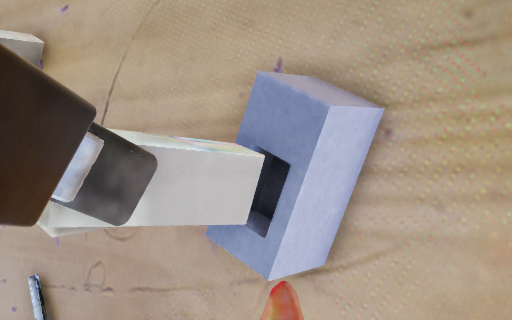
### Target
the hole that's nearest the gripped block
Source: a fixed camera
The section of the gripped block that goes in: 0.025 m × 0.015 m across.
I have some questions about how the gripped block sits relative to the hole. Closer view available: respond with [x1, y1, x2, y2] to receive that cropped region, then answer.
[130, 100, 320, 290]
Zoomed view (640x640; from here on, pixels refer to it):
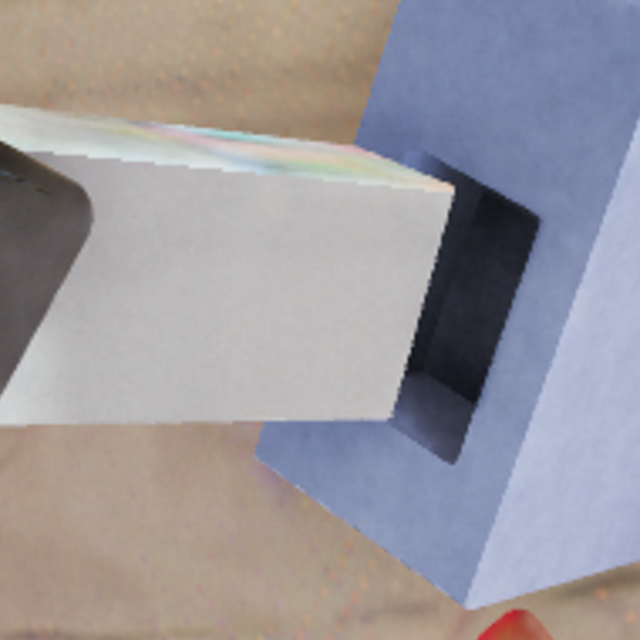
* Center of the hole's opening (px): (431, 304)
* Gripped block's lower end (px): (374, 281)
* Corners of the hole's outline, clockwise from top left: (409, 142), (542, 217), (454, 468), (329, 384)
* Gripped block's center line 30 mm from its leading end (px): (153, 267)
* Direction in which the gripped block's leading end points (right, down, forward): [0.66, 0.07, 0.75]
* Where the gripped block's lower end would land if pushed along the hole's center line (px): (415, 277)

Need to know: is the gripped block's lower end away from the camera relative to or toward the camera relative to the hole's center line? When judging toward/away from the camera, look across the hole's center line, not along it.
Away

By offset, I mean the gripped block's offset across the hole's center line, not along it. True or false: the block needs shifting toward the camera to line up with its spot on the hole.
True

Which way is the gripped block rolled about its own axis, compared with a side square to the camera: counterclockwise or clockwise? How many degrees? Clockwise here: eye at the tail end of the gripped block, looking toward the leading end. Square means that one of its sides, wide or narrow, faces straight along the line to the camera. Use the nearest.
Clockwise, 16°

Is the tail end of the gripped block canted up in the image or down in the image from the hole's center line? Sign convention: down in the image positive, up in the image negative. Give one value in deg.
-6

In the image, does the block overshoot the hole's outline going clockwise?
No.

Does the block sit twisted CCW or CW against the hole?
It sits twisted 7° CCW.

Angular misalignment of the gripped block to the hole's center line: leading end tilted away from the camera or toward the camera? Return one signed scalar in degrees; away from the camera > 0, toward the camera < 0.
-2

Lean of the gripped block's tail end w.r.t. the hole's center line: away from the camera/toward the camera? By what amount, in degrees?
Away, 2°
